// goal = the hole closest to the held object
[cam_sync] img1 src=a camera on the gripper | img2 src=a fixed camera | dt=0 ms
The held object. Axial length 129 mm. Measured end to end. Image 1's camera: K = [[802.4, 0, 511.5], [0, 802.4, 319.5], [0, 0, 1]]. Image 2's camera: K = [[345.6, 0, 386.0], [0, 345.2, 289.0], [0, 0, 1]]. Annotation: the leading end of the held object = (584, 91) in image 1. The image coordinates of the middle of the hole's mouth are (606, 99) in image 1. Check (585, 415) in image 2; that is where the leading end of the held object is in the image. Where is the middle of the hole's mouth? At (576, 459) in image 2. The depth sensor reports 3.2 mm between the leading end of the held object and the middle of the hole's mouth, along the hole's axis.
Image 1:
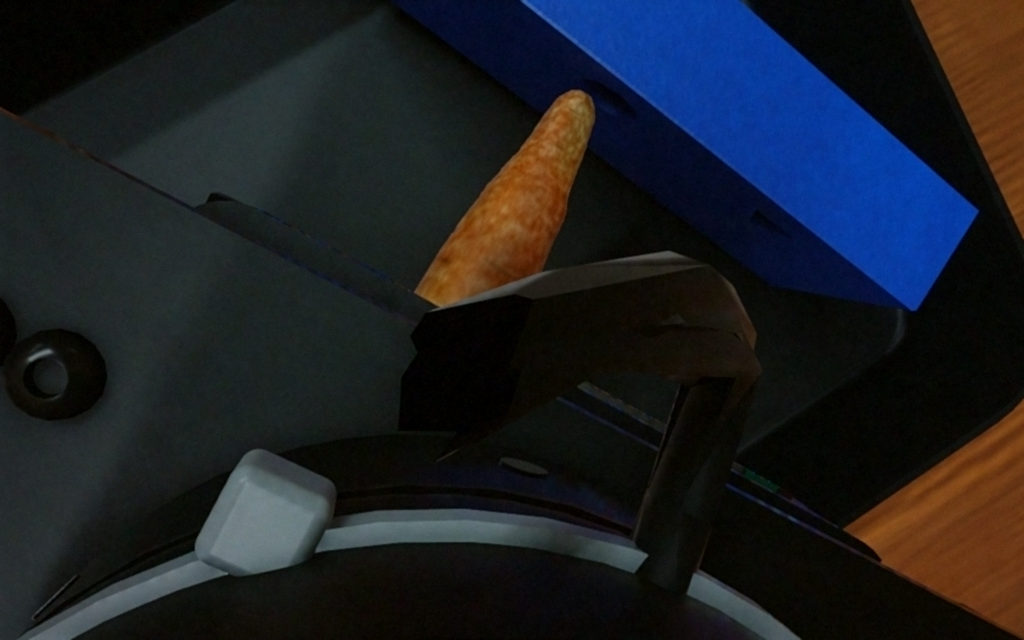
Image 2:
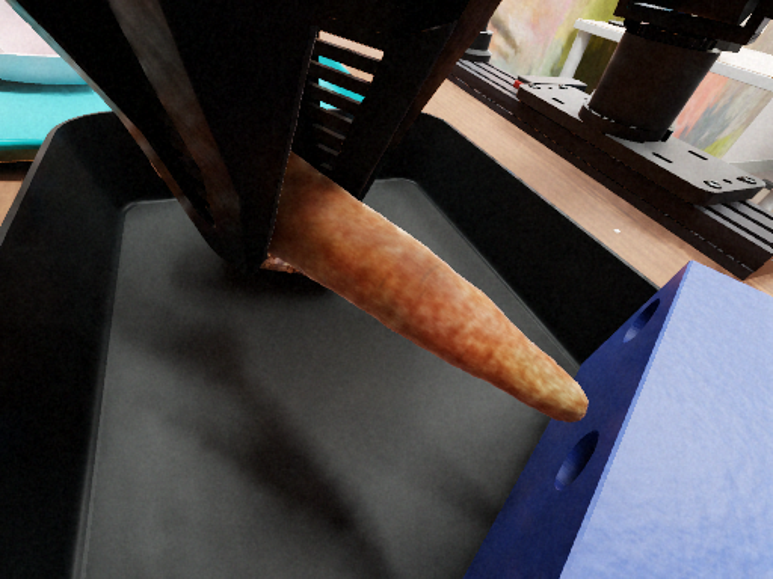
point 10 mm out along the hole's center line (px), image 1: (579, 142)
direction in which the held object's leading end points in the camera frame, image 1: [0.46, -0.89, 0.09]
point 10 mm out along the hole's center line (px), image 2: (528, 423)
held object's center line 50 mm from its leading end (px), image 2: (379, 273)
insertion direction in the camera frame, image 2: [0.75, 0.53, -0.39]
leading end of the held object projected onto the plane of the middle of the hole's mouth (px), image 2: (602, 426)
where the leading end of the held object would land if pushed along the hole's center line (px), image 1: (593, 77)
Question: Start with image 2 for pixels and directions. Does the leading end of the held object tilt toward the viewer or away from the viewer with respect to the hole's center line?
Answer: away
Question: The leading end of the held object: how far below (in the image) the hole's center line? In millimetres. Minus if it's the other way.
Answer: -7.9
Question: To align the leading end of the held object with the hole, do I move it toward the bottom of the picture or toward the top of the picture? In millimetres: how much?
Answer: down, 7.9 mm
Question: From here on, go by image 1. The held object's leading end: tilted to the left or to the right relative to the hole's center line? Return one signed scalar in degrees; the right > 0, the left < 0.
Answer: -5
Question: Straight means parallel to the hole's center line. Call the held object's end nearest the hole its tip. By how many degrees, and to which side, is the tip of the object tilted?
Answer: 5° to the left
